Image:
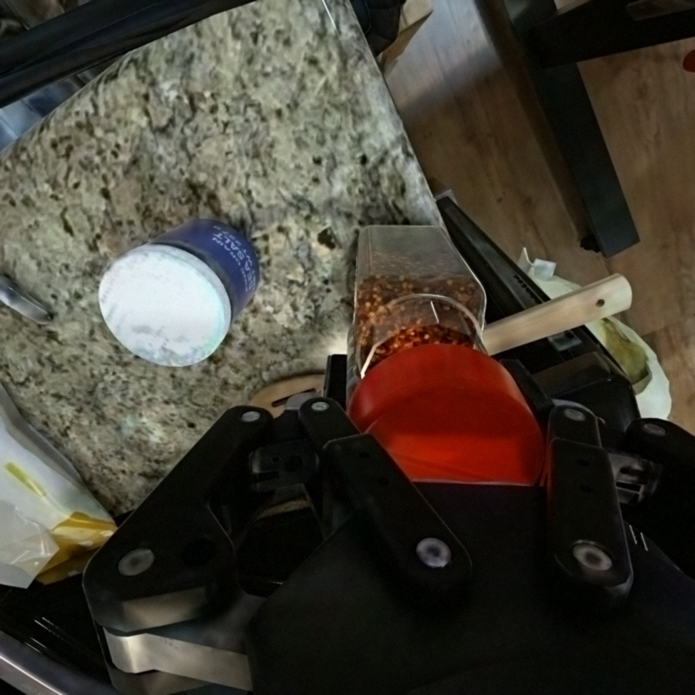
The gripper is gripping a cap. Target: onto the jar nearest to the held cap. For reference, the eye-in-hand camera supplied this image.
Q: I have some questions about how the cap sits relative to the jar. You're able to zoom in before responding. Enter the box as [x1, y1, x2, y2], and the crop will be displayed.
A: [300, 260, 600, 560]
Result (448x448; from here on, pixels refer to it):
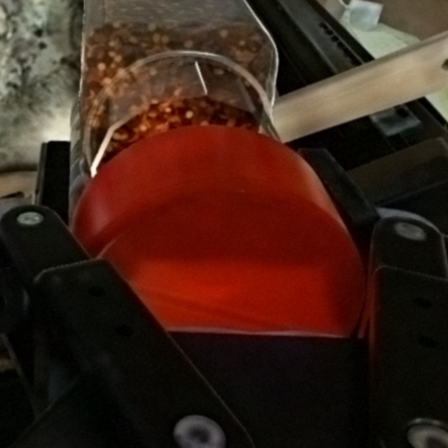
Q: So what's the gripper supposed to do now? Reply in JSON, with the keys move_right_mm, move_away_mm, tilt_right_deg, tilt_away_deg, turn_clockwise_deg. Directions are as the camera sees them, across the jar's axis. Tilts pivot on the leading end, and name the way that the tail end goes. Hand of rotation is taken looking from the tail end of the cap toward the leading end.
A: {"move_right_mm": 0.6, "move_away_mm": 2.9, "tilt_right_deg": 0, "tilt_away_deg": 0, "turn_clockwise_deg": 0}
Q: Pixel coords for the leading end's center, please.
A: [198, 238]
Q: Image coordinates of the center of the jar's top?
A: [187, 178]
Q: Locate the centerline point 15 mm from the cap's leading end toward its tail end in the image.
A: [208, 285]
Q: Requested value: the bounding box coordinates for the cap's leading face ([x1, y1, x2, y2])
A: [71, 125, 330, 332]
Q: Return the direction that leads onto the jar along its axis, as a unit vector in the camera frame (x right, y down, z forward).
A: [0.04, -0.48, 0.88]
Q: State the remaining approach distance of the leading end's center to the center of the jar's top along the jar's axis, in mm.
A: 28 mm
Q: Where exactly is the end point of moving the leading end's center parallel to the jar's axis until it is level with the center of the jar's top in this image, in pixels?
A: [183, 169]
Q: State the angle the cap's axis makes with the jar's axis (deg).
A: 0.4
